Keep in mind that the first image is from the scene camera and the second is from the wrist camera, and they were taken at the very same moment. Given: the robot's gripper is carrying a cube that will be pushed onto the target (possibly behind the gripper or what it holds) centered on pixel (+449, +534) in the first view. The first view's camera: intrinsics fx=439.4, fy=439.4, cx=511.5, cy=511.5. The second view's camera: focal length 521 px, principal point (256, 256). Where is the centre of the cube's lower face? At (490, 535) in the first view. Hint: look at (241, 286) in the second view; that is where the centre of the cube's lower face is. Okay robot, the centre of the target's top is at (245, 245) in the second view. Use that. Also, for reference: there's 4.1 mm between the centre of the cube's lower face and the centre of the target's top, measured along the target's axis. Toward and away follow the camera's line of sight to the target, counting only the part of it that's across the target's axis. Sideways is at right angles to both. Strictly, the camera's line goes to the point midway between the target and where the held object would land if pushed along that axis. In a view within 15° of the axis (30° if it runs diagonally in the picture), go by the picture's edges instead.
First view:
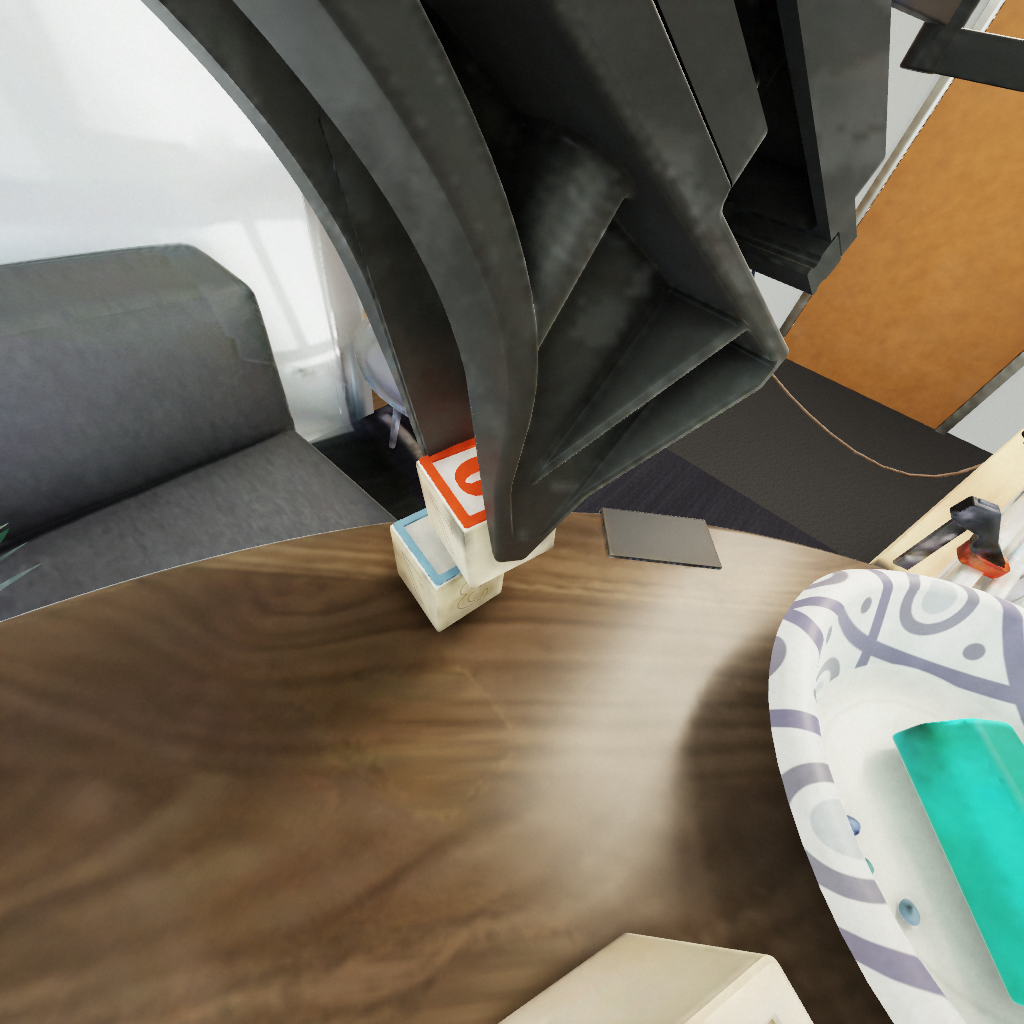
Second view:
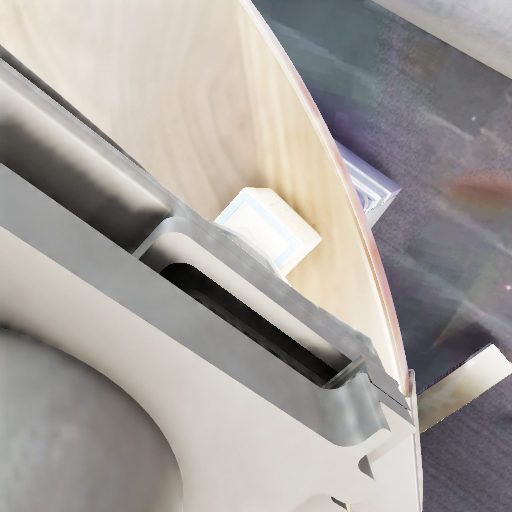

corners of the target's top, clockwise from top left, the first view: (389, 522), (459, 491), (508, 546), (436, 585)
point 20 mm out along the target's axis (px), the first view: (451, 493)
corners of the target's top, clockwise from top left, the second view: (244, 187), (301, 245), (246, 301), (192, 245)
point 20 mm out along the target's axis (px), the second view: (222, 254)
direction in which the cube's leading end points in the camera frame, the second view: [0.37, -0.06, 0.93]
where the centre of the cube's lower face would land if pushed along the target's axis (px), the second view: (245, 283)
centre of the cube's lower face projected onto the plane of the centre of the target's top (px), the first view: (489, 542)
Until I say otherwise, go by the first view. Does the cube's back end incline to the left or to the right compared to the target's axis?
left
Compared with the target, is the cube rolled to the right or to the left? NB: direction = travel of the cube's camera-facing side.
left
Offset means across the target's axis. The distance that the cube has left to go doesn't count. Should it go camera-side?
No.
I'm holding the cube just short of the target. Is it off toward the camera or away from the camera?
It's off toward the camera.
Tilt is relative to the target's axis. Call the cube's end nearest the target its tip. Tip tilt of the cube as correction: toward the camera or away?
As correction, the tip should be tilted 2° toward the camera.
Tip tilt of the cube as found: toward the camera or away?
As found, the tip is tilted 2° away from the camera.
